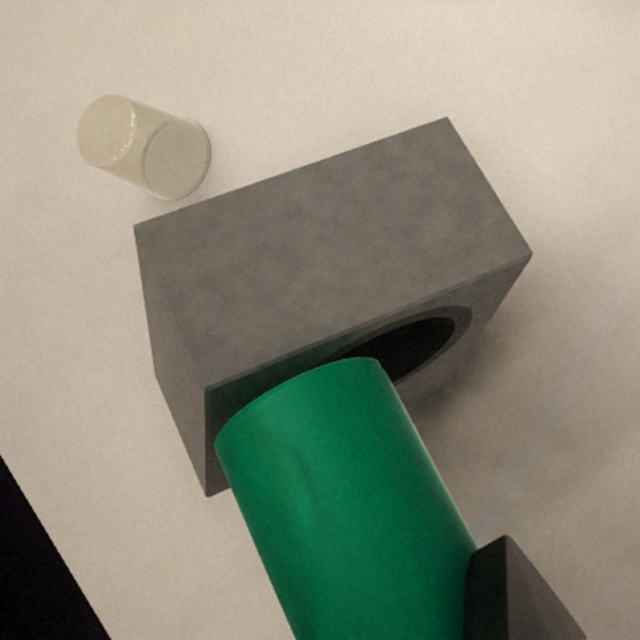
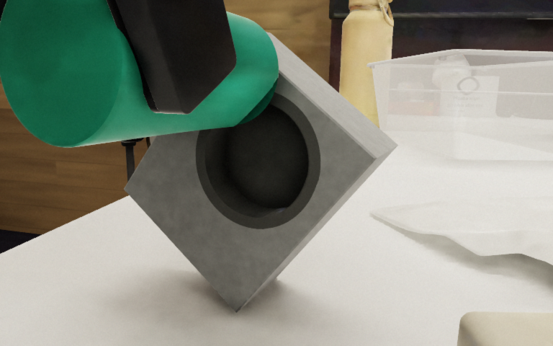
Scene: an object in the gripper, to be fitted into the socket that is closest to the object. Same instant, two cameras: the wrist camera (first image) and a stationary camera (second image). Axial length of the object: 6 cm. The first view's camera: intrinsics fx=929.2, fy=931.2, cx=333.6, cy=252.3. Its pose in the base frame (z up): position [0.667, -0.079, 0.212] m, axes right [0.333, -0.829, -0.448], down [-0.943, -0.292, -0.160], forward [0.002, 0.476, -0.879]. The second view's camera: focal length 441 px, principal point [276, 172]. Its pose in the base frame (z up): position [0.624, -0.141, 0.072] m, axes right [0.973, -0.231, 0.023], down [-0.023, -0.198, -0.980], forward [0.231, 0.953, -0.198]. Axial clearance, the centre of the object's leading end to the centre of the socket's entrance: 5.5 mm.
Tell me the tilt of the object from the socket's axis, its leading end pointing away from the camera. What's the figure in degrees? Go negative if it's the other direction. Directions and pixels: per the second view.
1
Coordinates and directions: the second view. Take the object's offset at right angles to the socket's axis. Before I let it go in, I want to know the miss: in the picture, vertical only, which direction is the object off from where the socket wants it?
Up
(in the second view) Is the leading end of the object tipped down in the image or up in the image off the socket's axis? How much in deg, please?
Down, 1°
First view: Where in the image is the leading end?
[298, 404]
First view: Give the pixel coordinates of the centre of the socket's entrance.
[372, 368]
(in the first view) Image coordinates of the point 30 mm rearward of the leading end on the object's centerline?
[381, 575]
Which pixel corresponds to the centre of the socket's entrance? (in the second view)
[253, 160]
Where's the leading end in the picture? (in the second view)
[231, 72]
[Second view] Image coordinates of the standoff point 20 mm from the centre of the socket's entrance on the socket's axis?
[218, 171]
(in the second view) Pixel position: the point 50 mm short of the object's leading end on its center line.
[98, 59]
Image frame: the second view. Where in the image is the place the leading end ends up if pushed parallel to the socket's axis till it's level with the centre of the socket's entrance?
[241, 73]
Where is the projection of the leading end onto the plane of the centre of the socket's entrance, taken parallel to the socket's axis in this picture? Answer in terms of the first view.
[284, 375]
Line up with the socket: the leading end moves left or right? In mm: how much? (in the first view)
Right, 14.5 mm
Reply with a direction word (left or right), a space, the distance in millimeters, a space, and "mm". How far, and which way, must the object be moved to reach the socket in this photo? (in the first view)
right 14.5 mm
